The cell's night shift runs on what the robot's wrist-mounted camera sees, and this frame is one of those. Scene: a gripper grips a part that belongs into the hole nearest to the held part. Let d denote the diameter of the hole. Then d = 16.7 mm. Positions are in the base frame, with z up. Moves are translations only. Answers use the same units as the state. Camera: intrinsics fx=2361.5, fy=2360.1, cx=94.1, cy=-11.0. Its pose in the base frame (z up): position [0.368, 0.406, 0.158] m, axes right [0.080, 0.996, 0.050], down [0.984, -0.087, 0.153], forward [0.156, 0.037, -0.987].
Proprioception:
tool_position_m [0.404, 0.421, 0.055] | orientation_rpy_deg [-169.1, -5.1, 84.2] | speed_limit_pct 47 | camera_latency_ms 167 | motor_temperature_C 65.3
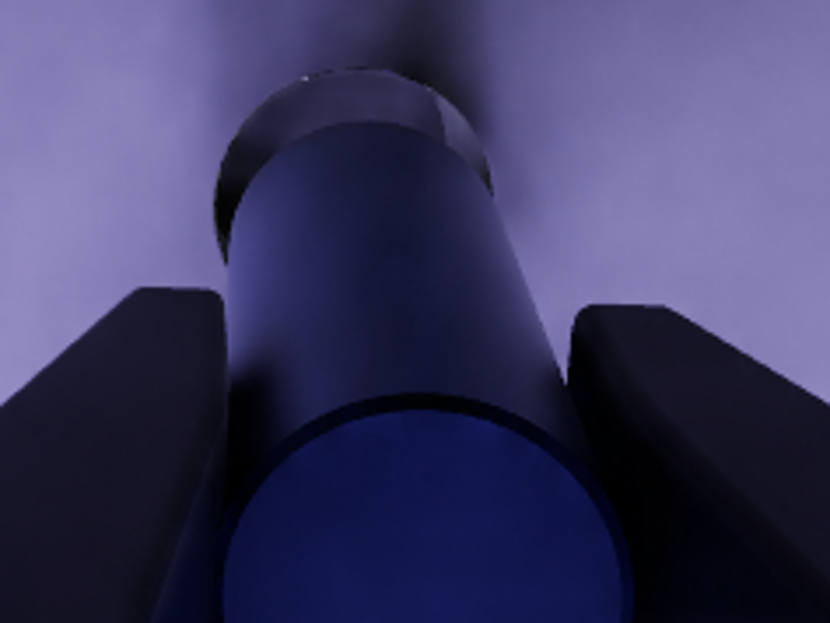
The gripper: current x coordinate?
0.404 m
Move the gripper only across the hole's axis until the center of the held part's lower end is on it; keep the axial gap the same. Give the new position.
[0.402, 0.421, 0.055]
